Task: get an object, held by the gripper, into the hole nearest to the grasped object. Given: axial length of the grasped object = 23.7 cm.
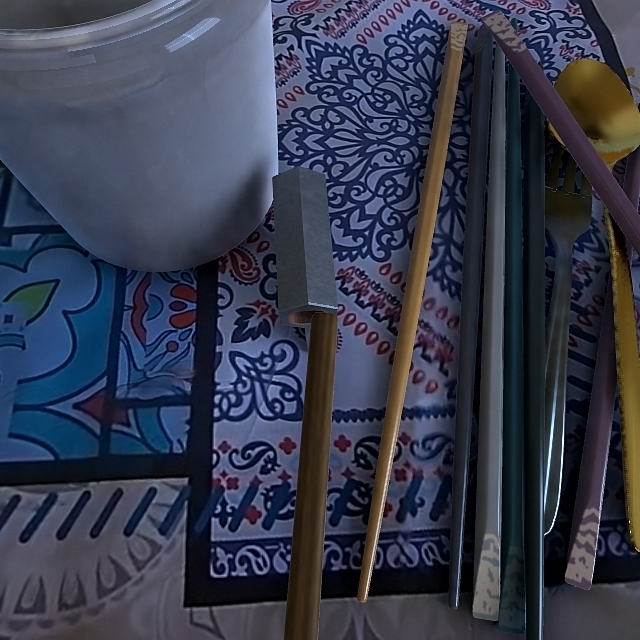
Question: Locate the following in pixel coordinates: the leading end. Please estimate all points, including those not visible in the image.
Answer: (324, 316)

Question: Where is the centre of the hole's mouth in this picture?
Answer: (308, 317)

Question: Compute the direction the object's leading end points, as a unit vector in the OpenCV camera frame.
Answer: [0.07, -0.90, 0.43]

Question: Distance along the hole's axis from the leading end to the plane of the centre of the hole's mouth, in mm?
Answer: 3.4 mm

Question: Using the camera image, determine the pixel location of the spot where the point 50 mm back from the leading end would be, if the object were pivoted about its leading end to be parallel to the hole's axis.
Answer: (341, 518)

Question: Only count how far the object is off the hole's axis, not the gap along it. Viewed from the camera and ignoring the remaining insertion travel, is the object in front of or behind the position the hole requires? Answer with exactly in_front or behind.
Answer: in_front

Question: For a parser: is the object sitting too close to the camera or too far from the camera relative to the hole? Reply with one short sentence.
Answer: It is too close to the camera.

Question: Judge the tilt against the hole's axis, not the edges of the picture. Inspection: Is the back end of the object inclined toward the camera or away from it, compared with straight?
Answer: The back end is inclined 5° toward the camera.

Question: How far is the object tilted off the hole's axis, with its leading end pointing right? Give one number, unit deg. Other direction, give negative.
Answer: +8

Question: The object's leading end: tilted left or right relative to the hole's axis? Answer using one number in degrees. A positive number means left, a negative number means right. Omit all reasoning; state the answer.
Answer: -8
